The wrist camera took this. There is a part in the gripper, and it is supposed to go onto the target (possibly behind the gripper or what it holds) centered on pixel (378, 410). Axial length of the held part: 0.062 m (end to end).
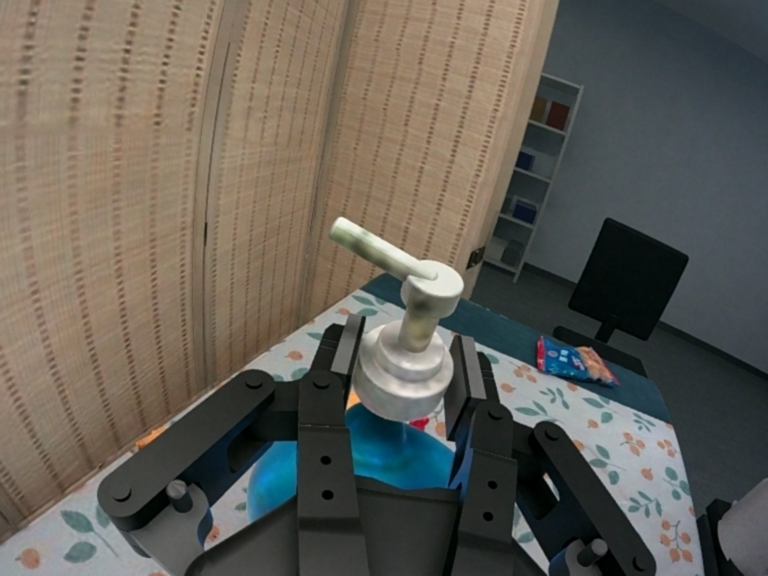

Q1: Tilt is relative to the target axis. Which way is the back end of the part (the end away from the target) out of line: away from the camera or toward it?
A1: Toward it
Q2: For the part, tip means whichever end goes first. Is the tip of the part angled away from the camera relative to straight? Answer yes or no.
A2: yes
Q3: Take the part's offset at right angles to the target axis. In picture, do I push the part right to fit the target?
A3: No
